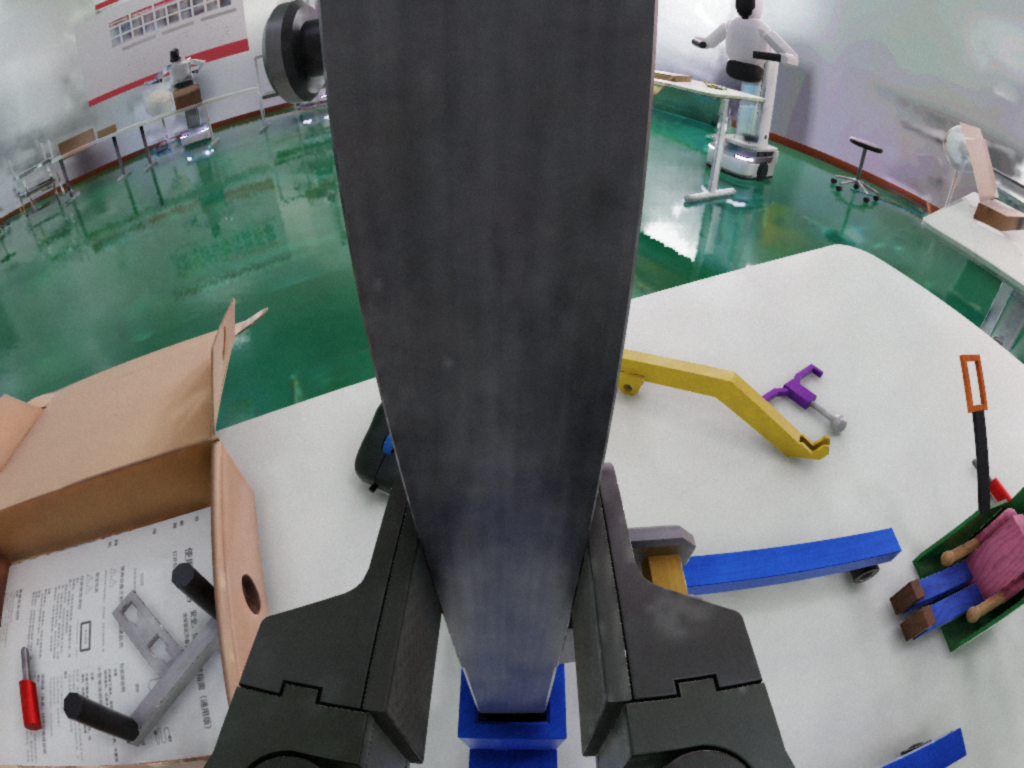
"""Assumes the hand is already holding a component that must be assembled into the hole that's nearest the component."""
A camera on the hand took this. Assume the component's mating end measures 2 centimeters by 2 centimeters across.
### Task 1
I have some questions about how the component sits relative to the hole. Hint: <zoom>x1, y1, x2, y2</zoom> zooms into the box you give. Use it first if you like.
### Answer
<zoom>420, 590, 590, 760</zoom>
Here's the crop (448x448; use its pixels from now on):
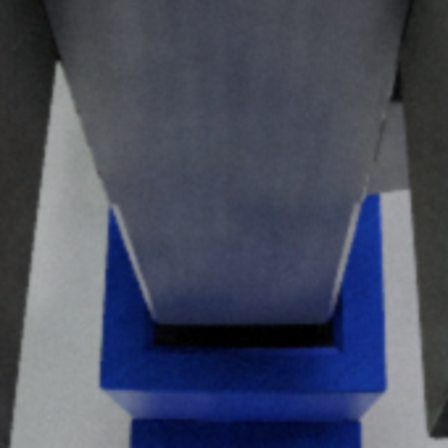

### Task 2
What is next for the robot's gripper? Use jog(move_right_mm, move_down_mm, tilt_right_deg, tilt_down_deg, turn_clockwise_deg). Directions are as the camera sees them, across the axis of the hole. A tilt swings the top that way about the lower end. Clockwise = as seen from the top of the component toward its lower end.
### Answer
jog(0.3, 2.0, 0, 2, 1)
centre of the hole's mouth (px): (244, 264)
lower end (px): (241, 245)
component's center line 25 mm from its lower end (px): (239, 183)
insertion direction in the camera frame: [0.01, 0.75, 0.67]
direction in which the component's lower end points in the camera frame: [0.01, 0.77, 0.64]

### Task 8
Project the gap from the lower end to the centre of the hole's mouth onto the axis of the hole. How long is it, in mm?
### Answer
Unclear when looking along the axis: probably 0 to 9 mm. A look from the side would help.
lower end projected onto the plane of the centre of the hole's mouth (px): (241, 248)
